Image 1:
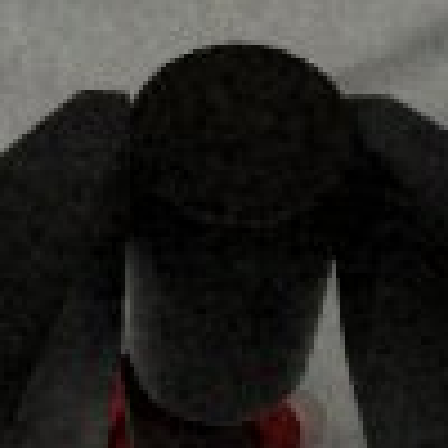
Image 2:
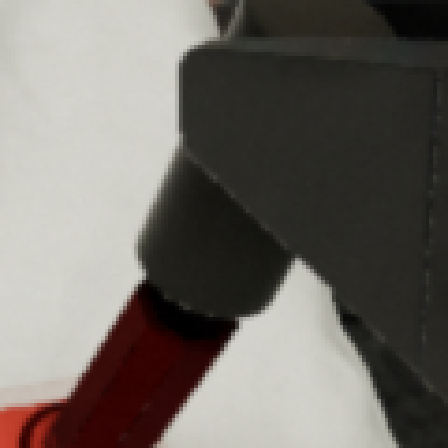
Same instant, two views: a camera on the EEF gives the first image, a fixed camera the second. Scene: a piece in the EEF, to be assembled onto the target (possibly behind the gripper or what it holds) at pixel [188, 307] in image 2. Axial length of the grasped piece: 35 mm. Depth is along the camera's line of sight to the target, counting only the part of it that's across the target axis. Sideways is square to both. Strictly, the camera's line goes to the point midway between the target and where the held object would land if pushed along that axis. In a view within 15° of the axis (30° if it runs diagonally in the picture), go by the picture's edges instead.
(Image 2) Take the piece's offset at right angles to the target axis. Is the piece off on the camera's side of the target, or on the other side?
the other side
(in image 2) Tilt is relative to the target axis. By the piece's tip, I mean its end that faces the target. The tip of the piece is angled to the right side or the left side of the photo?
It is angled to the right side.
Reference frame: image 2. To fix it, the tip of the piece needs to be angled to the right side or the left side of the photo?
It needs to be angled to the left side.
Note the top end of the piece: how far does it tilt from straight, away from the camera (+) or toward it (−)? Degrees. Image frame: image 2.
3°
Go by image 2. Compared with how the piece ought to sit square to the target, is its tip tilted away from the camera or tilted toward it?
Toward it
